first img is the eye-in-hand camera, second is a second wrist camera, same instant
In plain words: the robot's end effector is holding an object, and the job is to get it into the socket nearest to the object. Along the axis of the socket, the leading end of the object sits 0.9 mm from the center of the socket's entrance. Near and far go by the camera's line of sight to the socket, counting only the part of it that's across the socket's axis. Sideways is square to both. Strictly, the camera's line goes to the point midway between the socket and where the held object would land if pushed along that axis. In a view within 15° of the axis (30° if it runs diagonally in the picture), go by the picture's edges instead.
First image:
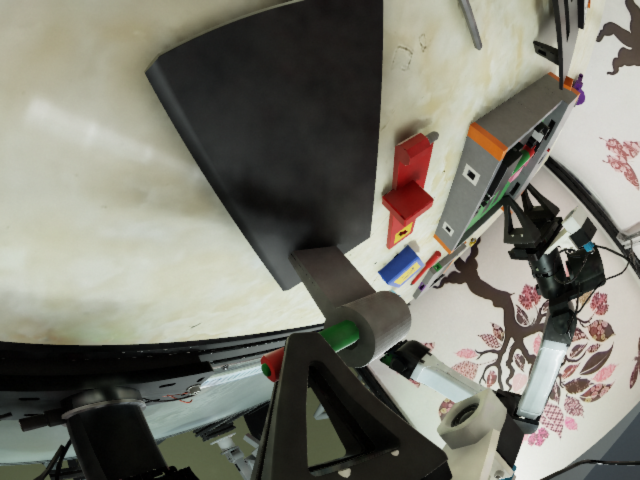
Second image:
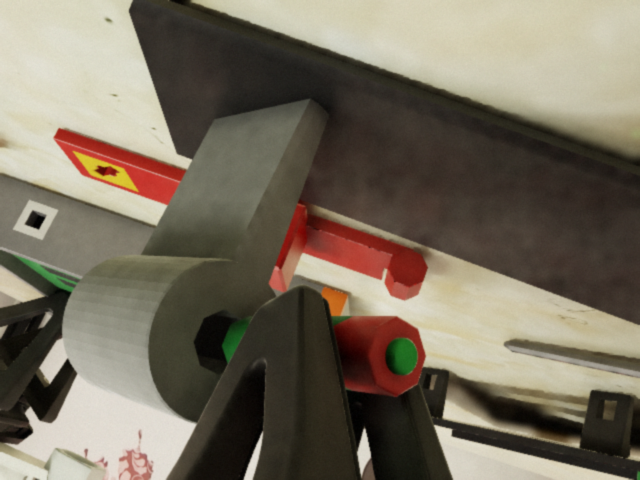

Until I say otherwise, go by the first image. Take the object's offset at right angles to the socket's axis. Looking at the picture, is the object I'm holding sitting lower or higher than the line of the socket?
higher
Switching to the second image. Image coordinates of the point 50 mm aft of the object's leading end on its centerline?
(398,356)
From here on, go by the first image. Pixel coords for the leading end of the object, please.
(351,330)
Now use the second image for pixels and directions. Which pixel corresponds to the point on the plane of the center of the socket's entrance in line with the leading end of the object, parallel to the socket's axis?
(244,345)
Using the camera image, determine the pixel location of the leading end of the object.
(247,345)
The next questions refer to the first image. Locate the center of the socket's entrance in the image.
(347,338)
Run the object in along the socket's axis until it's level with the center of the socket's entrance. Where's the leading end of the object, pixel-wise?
(352,330)
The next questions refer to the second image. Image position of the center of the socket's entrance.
(221,341)
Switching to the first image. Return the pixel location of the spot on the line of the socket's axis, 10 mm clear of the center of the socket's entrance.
(335,344)
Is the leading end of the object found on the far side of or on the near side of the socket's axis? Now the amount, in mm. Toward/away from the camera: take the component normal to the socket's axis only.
near side, 6 mm
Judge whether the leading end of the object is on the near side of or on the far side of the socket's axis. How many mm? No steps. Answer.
near side, 6 mm
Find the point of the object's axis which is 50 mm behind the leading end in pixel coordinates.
(267,369)
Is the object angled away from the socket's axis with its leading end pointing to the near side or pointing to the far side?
near side
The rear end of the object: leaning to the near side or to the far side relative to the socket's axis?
far side
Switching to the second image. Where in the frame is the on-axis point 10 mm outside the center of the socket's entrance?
(249,347)
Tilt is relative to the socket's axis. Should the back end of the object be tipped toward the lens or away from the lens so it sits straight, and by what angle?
Away from the lens, 8°
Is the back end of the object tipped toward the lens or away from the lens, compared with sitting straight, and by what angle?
Toward the lens, 8°
